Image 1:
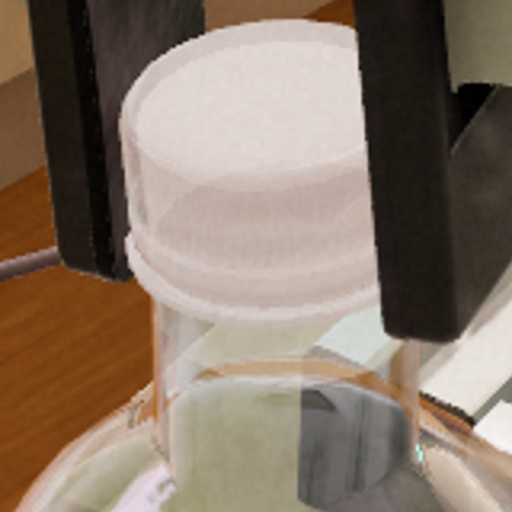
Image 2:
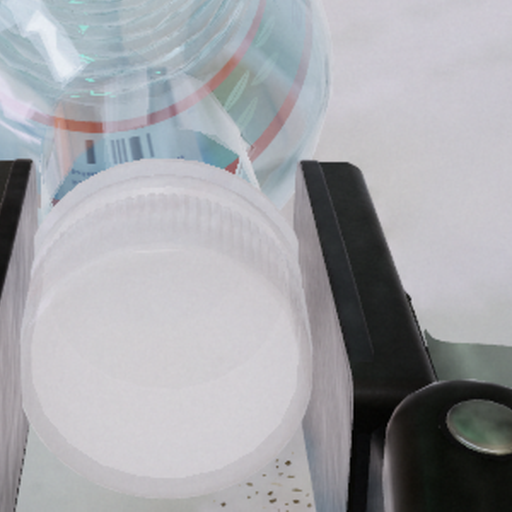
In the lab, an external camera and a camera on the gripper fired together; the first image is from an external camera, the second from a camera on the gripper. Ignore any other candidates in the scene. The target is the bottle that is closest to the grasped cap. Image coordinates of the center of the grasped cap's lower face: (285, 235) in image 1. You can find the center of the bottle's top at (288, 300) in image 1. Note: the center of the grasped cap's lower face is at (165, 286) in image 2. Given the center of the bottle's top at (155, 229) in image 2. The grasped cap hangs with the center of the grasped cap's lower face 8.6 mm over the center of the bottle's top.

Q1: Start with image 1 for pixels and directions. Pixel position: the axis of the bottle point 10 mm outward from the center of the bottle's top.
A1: (290, 213)
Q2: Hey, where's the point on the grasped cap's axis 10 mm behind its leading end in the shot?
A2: (275, 142)
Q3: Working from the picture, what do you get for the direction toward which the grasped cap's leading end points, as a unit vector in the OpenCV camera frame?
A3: [0.07, 0.81, 0.58]
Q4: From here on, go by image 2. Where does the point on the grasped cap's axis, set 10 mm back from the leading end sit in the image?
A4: (164, 346)
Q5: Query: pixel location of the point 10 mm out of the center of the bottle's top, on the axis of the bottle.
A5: (165, 280)
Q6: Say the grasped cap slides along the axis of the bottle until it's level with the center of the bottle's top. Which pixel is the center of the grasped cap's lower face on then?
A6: (156, 242)
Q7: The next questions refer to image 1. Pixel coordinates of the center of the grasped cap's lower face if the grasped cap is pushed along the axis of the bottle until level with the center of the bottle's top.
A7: (283, 310)
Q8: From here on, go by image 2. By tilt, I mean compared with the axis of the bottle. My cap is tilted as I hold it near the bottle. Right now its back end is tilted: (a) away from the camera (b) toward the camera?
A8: b
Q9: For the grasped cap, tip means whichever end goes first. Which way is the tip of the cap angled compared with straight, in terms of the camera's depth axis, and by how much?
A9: Away from the camera, 1.8°
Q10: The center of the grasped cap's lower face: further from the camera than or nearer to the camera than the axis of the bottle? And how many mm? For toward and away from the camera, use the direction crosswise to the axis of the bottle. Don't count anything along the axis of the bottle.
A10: 1.5 mm further
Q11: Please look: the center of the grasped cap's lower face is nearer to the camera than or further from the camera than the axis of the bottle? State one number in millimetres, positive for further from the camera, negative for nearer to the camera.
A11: 1.5
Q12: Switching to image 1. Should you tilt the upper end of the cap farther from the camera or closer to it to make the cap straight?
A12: closer
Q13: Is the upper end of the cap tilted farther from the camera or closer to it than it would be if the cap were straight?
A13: farther
